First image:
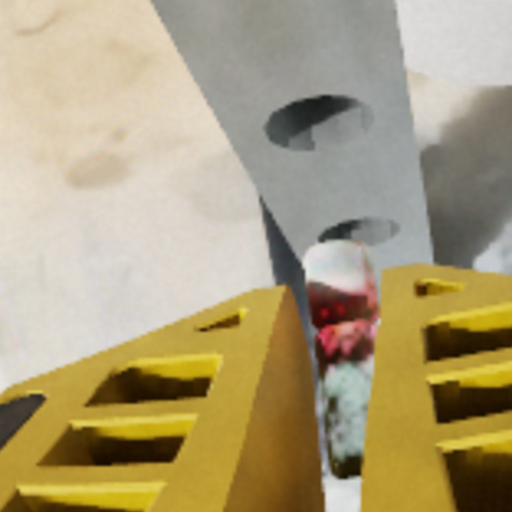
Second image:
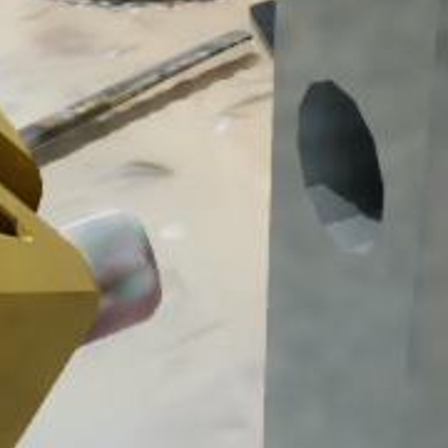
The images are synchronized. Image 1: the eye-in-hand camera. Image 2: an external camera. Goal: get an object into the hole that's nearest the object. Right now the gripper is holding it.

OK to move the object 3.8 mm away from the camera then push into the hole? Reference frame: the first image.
Not yet. That move goes the wrong way. Swing the object's back end 5° towards the camera, pivoting on its leading end. Shift the object 3.8 mm towards the camera. Then push it straight in.
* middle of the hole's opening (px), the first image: (319, 124)
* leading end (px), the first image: (336, 247)
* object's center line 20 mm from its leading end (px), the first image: (358, 407)
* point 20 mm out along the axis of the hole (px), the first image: (340, 271)
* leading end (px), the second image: (145, 258)
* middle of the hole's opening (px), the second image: (337, 166)
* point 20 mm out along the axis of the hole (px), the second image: (82, 236)
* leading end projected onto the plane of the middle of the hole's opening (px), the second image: (332, 202)
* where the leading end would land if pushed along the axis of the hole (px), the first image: (320, 138)
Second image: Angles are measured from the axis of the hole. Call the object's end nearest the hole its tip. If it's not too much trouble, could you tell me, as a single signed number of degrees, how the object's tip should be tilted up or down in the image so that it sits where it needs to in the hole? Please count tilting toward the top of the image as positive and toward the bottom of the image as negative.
-3°
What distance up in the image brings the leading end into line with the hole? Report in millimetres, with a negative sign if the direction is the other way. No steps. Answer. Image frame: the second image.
2.7
